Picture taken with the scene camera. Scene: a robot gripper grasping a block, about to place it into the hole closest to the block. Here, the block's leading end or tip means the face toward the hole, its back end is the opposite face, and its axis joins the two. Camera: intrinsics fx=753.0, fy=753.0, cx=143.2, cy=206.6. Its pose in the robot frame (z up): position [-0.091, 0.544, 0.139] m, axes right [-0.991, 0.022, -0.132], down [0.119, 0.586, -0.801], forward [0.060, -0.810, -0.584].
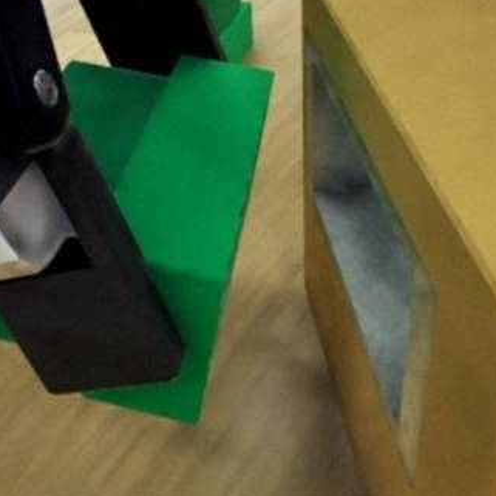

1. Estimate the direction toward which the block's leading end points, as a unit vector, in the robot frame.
[-0.94, 0.26, -0.21]

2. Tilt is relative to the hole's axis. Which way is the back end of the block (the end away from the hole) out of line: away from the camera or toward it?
Away from the camera

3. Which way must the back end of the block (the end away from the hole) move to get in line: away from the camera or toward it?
Toward it

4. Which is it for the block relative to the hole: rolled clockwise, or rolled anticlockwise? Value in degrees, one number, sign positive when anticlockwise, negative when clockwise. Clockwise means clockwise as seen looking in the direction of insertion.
0.3

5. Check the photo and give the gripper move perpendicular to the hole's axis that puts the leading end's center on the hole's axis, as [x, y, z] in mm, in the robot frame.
[0.0, -0.3, -1.8]

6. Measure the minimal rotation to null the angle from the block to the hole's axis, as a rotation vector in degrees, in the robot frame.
[0, 12, 15]

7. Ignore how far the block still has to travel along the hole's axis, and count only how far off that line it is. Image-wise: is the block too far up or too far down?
Too far up

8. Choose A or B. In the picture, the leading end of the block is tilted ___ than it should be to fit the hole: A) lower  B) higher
A

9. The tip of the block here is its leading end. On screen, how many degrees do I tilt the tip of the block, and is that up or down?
18.8°, up

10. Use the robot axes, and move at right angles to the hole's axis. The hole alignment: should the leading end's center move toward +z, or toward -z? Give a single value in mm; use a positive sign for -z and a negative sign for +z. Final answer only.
1.8

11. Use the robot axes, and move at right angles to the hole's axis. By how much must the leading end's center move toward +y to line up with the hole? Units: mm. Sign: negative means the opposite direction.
-0.3

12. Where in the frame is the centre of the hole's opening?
[350, 222]

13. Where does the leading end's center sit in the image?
[240, 228]

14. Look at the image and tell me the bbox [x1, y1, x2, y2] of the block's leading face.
[196, 69, 275, 429]

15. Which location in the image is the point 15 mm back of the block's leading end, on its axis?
[157, 210]

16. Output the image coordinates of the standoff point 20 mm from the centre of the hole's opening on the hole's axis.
[235, 235]

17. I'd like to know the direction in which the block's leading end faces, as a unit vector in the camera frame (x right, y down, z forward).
[0.97, 0.20, -0.15]

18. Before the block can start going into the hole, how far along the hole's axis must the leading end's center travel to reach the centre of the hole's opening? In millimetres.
19.1 mm

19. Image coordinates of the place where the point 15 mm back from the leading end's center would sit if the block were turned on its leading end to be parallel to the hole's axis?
[155, 238]

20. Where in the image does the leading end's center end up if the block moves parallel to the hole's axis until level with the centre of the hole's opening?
[350, 215]

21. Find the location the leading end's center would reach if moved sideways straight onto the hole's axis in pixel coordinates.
[241, 235]
